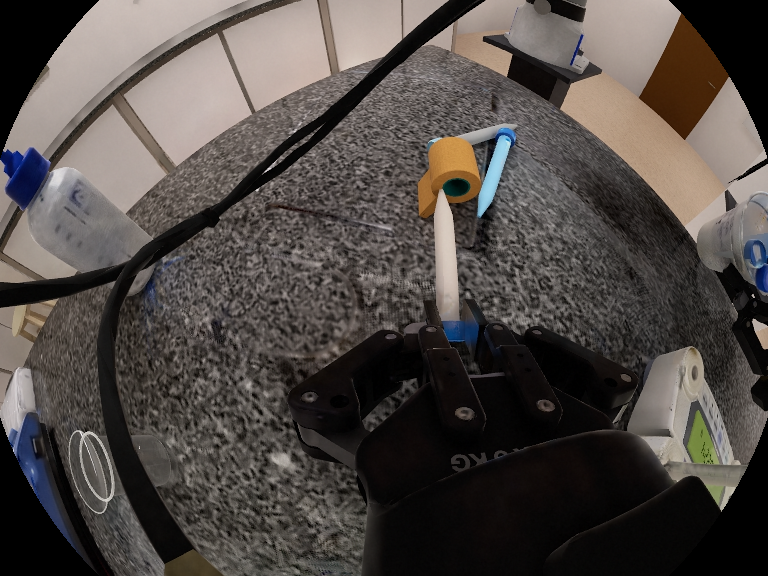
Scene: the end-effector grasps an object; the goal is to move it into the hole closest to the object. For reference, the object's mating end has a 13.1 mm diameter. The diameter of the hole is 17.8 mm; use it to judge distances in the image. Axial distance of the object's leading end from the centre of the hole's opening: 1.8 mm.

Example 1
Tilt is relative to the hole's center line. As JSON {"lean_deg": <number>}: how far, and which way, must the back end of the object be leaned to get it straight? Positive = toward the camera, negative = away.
{"lean_deg": 6.5}
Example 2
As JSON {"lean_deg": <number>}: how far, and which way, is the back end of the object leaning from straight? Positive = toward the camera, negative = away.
{"lean_deg": -6.5}
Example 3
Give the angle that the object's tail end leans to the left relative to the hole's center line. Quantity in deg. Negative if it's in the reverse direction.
1.0
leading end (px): (441, 190)
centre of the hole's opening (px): (456, 187)
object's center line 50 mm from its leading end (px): (445, 254)
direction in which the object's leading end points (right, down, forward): [0.02, -0.97, 0.25]
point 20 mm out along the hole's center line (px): (459, 209)
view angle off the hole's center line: 48.9°
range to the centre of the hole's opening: 20.8 cm
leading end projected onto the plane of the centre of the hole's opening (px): (441, 188)
